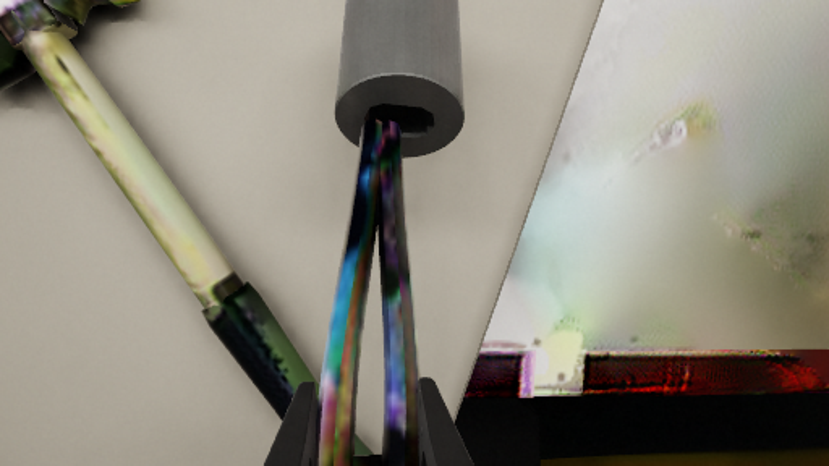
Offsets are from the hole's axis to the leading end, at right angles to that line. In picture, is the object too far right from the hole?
No
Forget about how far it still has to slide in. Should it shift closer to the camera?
Yes
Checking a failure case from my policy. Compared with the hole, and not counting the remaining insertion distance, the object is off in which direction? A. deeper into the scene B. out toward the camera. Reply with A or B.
A
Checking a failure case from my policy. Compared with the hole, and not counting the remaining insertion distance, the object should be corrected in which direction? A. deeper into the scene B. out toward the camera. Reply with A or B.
B
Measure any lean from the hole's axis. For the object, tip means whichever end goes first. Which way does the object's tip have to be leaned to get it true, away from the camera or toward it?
Away
